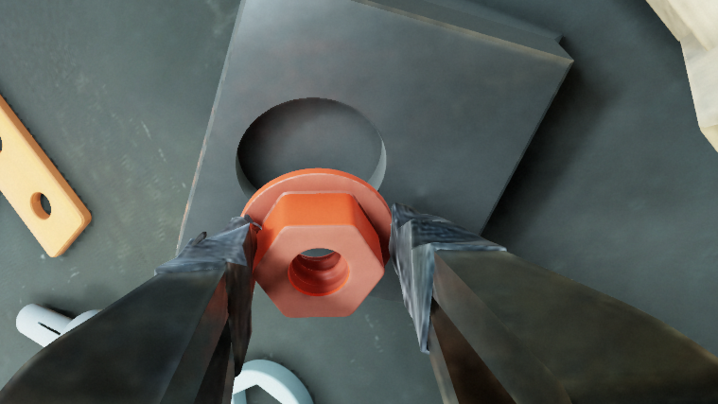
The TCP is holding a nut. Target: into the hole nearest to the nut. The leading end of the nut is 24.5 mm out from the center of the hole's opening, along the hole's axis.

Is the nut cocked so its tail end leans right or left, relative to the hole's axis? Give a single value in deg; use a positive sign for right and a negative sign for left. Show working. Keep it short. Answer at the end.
Leading end at (315, 233)
10 mm back along its center line: (317, 262)
If it were straight, that would be at (318, 262)
The difference has a component of 0.2 px left
At about 4.81 px/mm, that's 0.2 / 4.81 = 0.0 mm
Its tail end leans asin(0.0 / 10) = 0° that way
=> 0

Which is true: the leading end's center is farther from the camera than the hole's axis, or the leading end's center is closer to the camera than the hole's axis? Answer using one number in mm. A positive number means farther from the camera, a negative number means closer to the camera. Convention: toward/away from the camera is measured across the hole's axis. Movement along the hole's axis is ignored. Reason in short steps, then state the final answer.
Leading end at (315, 233), hole at (311, 165)
Gap along the axis ≈ 24.5 mm
Pushed straight in, it lands at (311, 173)
Its miss has a component of 8.2 px farther from the camera
Scale that way ≈ 3.38 px/mm
Offset = 8.2 / 3.38 = 2.4 mm
=> +2.4

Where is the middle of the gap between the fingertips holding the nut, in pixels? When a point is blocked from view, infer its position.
(324, 225)

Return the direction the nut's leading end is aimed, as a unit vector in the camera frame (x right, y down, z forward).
[-0.03, -0.49, 0.87]

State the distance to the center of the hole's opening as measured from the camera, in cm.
17.1 cm
